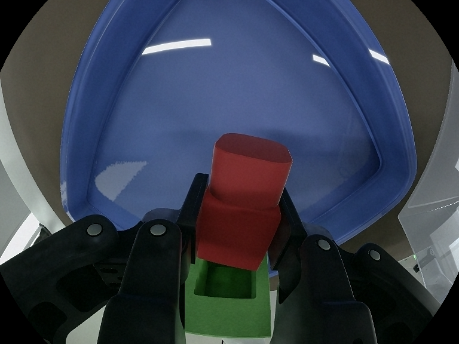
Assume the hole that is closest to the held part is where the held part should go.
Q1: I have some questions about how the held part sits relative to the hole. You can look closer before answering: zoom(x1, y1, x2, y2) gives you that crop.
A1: zoom(80, 84, 340, 344)
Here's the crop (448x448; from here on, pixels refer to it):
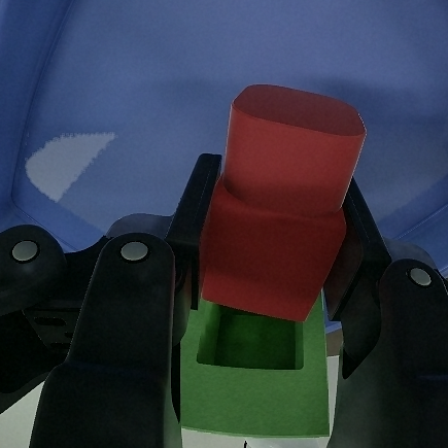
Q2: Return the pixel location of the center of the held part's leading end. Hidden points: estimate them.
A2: (261, 274)
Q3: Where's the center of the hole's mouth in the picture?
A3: (252, 322)
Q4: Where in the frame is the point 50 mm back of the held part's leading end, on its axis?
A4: (295, 134)
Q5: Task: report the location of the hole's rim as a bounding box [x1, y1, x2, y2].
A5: [195, 278, 303, 369]
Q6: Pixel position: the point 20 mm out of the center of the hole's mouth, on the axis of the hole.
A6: (250, 295)
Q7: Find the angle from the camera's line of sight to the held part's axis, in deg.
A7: 40 degrees
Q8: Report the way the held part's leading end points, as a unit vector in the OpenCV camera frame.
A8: [-0.15, 0.88, 0.45]
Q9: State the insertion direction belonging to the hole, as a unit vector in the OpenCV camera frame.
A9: [0.02, 0.83, 0.56]
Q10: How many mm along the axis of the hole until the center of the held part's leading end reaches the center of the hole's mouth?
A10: 10 mm
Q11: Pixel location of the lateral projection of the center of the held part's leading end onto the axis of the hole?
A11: (251, 309)
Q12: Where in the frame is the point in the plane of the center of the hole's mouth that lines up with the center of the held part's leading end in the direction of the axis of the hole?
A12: (261, 289)
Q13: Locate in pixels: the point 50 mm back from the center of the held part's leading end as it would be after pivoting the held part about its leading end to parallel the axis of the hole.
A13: (258, 145)
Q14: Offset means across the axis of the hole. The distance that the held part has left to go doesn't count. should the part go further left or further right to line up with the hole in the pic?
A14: further left
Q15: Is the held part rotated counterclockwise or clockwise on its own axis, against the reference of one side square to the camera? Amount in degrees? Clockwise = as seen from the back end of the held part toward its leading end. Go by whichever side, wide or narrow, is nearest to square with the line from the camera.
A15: Counterclockwise, 1 degree
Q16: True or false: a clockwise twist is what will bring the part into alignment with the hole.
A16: False
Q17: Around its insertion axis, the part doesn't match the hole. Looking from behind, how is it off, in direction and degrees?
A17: Clockwise by 7°
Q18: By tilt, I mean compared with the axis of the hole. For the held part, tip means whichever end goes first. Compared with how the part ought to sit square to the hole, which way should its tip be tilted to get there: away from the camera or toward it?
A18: Away from the camera
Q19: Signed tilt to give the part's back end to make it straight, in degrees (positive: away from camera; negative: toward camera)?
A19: -7°
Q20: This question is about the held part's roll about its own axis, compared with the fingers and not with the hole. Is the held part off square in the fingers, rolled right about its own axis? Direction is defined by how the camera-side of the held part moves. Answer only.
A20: No
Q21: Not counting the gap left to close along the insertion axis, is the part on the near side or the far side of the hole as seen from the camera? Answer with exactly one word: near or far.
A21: far
